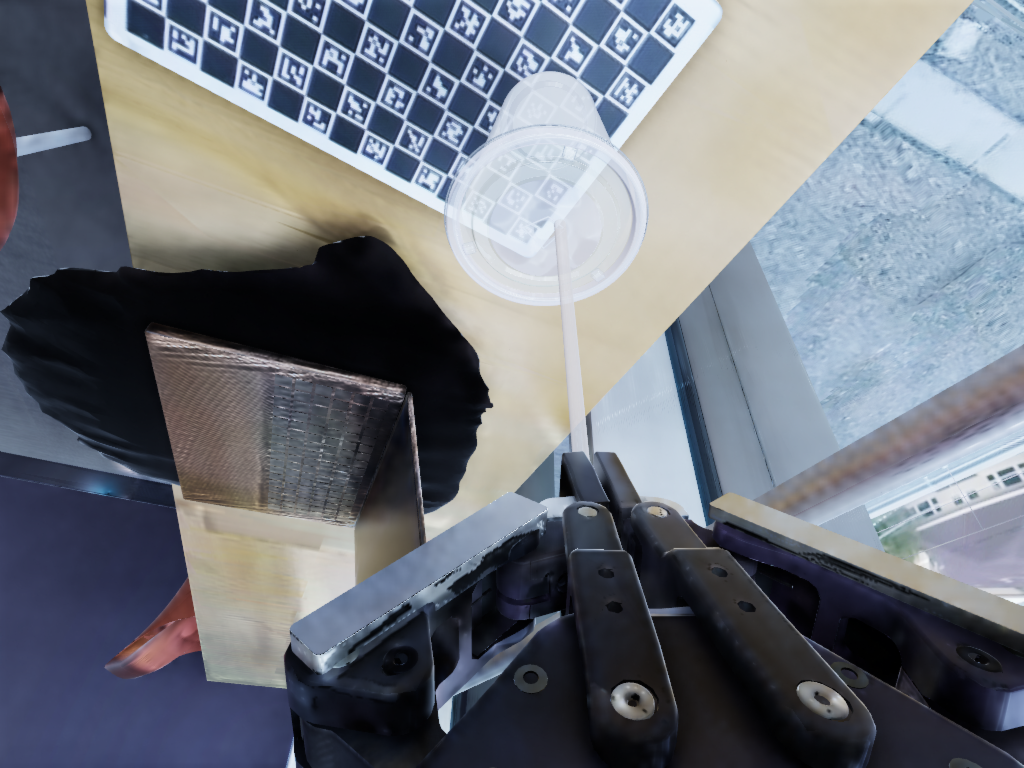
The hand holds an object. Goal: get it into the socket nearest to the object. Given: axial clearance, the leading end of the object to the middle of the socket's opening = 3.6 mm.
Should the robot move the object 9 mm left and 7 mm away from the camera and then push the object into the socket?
No. Swing the object's rear end 5.5° toward the camera, pivoting on its leading end. Then make that move, and push it straight in.
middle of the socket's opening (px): (542, 232)
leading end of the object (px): (559, 224)
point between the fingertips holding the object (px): (586, 479)
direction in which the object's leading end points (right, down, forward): [-0.01, -0.83, 0.56]
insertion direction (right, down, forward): [0.03, -0.77, 0.64]
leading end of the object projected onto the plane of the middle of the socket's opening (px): (559, 219)
